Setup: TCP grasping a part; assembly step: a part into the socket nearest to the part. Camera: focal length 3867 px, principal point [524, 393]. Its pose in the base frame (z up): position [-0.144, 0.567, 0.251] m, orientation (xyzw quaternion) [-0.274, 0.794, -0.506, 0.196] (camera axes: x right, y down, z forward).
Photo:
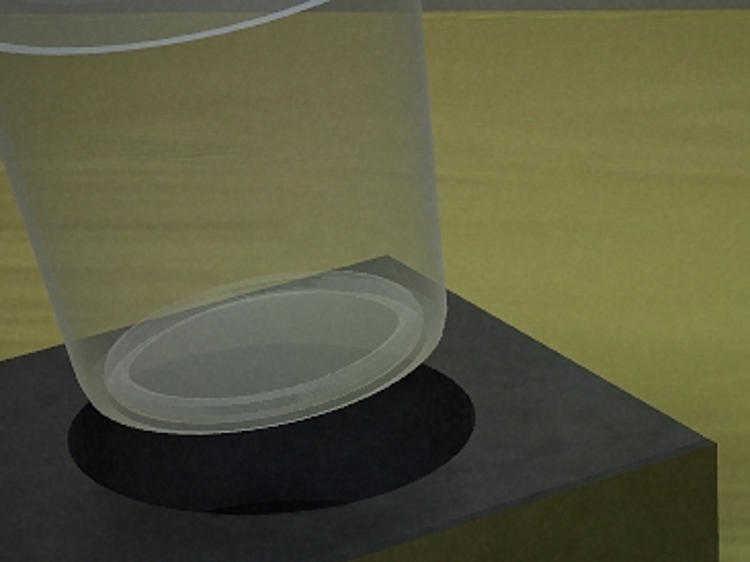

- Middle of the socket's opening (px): [271, 425]
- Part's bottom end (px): [266, 358]
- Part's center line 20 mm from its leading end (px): [233, 203]
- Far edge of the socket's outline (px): [266, 344]
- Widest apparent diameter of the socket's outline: 408 px
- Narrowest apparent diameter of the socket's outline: 169 px
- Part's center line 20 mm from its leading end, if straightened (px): [256, 201]
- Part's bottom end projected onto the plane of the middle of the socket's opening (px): [271, 426]
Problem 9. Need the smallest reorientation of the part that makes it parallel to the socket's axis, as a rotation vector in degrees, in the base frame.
[5, -6, 0]
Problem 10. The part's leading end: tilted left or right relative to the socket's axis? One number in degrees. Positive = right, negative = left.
+7.4
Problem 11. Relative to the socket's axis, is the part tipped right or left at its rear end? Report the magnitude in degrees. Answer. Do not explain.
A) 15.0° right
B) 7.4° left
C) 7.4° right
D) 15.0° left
B
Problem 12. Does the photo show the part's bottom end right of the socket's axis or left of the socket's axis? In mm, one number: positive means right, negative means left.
0
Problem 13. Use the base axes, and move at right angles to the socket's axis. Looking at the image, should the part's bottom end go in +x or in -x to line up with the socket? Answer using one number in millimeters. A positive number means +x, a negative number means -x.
0
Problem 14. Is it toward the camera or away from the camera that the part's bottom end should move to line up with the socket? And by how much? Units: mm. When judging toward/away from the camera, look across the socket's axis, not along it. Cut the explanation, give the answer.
0 mm
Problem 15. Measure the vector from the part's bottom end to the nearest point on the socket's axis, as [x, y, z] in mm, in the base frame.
[0.2, -0.4, 0.0]
